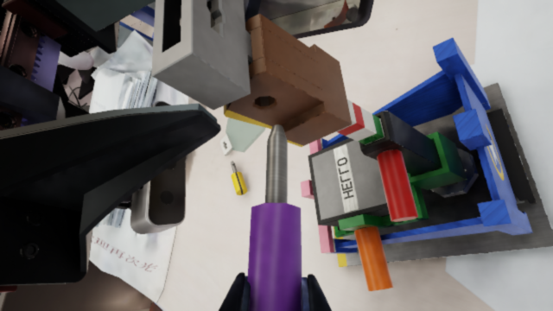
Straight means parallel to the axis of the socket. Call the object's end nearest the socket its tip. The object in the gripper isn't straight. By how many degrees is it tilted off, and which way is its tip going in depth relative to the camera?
4°, tip away from the camera
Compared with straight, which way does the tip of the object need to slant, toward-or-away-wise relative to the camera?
Toward the camera
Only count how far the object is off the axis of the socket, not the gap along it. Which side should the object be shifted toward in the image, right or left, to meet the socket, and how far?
Left, 3.8 mm
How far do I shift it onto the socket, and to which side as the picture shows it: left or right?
3.8 mm to the left
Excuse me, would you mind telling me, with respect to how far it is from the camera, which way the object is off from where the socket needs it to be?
Too near the camera
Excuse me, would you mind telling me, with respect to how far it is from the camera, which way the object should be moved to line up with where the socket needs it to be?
Farther from the camera
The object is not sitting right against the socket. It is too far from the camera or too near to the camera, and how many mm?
Too near to the camera, by 1.5 mm.
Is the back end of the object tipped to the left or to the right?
left
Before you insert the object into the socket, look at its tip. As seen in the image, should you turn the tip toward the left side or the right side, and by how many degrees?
The left side, 6 degrees
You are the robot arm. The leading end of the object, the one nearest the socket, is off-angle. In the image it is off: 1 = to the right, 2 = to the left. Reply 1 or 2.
1
